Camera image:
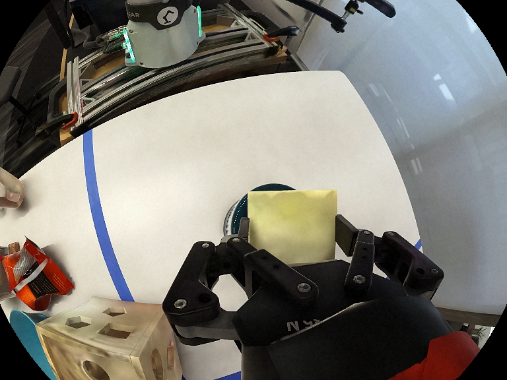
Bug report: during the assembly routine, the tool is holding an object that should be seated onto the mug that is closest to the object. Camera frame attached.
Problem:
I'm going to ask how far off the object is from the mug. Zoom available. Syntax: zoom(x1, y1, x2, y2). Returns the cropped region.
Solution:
zoom(180, 140, 350, 310)
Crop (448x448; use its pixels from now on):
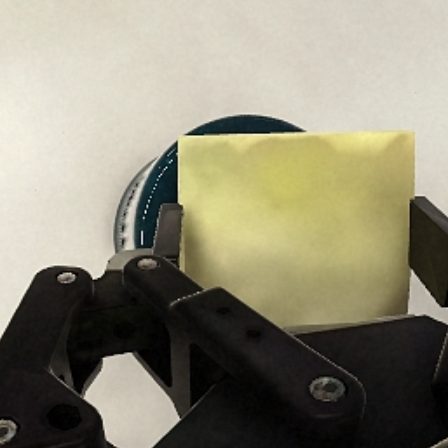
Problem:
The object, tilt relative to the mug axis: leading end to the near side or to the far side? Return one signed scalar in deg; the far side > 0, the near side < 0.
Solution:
13
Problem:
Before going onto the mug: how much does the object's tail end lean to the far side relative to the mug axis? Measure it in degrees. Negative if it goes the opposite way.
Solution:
-13
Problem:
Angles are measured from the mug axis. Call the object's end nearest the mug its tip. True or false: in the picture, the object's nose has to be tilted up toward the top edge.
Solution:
False
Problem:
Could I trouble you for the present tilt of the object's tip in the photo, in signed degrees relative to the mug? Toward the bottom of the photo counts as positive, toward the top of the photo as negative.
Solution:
-11°
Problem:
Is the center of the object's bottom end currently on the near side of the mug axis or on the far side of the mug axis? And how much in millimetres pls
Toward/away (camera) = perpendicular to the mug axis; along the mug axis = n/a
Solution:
Far side, 2 mm
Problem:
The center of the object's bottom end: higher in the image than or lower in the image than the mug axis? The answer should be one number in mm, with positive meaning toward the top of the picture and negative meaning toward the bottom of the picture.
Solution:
-6
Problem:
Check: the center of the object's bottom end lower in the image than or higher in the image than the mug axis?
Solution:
Lower
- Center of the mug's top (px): x=259, y=231
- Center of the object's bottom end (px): x=292, y=248
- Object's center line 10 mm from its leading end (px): x=298, y=254
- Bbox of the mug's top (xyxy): [140, 116, 362, 349]
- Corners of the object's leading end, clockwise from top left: x=177, y=131, x=401, y=130, x=391, y=347, x=179, y=356
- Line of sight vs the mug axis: 19°
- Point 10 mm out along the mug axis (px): x=267, y=231
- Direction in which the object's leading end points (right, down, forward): [0.03, 0.02, 1.00]
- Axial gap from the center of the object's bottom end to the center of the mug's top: 29 mm
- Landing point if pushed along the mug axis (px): x=264, y=247
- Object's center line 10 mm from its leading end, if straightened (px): x=305, y=248
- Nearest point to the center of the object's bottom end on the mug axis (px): x=286, y=230
